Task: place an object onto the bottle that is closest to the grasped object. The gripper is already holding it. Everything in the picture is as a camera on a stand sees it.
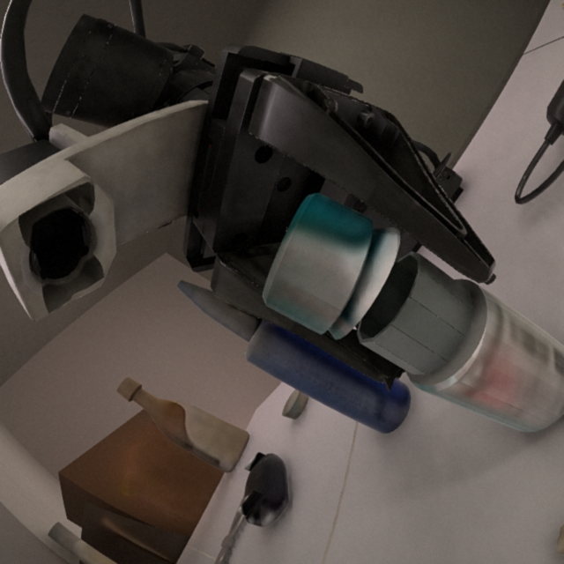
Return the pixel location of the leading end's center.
(365, 280)
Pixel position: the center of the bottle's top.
(387, 296)
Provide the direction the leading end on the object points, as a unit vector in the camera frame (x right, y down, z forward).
[0.86, 0.50, -0.07]
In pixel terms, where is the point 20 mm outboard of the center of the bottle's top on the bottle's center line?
(329, 259)
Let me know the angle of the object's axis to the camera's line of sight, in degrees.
80
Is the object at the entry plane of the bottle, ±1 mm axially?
no
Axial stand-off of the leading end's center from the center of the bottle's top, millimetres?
7.9 mm
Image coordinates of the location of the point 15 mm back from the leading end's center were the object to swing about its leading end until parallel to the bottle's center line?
(321, 252)
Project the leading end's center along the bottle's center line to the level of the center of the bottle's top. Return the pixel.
(387, 294)
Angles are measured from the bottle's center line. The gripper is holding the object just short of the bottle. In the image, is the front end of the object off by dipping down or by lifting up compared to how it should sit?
up
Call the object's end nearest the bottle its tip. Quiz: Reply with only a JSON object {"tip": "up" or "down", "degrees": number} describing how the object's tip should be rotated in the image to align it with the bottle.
{"tip": "down", "degrees": 2}
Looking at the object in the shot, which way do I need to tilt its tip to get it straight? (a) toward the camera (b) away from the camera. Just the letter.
b
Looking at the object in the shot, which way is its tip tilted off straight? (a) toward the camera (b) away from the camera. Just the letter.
a
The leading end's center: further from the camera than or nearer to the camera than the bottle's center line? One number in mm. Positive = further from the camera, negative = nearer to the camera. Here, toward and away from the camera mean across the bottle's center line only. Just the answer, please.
0.7
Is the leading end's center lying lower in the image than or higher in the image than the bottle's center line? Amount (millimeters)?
0.5 mm higher
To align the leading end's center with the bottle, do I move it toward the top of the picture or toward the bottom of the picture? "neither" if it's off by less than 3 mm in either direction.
neither
